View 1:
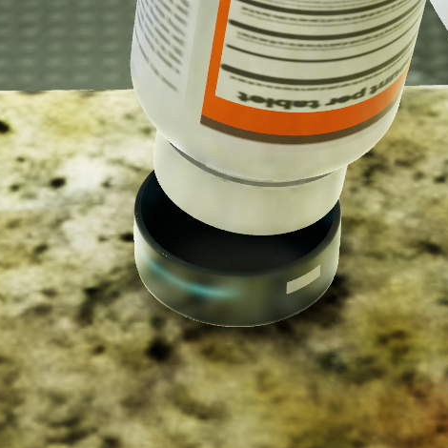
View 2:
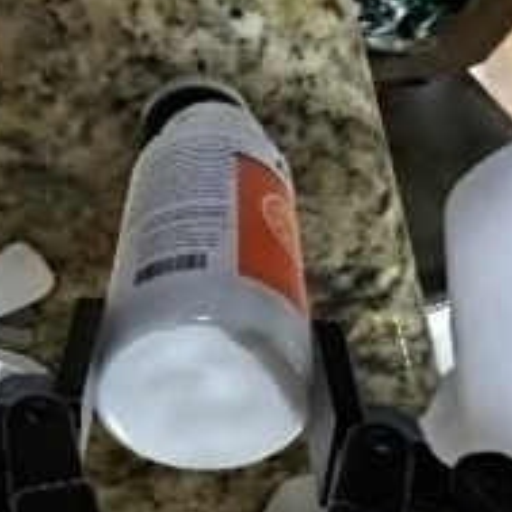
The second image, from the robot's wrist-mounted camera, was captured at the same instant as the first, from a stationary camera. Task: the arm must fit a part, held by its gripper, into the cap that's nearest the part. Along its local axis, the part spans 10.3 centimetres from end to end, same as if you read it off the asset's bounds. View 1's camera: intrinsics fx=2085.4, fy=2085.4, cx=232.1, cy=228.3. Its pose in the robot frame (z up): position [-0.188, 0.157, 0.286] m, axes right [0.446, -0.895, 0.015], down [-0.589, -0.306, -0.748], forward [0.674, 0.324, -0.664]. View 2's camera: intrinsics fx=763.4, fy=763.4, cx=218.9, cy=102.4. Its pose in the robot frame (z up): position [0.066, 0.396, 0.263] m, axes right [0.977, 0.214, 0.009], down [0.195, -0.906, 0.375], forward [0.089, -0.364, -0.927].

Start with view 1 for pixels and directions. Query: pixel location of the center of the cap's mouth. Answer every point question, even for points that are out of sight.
x=237, y=206
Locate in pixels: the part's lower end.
x=248, y=167
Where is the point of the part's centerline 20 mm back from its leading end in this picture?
x=263, y=88
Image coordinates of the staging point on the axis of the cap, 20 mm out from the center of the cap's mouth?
x=239, y=124
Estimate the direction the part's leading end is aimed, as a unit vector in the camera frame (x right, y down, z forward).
[-0.13, 0.71, 0.70]
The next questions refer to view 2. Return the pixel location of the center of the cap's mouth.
x=196, y=141
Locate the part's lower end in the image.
x=213, y=149
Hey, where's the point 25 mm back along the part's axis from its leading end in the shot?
x=211, y=192
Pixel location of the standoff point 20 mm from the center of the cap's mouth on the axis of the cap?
x=195, y=167
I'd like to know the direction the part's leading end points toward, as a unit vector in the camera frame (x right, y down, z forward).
[0.01, -0.49, 0.87]
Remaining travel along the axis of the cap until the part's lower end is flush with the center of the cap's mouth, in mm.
5.3 mm
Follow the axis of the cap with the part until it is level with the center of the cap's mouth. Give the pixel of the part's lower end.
x=213, y=142
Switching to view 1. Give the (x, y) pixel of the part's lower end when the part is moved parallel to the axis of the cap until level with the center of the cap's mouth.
x=248, y=188
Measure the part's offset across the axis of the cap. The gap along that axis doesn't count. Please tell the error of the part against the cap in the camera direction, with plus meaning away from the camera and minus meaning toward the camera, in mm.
+5.4 mm
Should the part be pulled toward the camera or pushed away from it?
pulled
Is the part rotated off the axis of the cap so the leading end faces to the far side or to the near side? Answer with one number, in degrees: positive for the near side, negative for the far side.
-3
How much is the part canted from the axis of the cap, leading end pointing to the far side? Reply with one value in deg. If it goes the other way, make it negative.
3
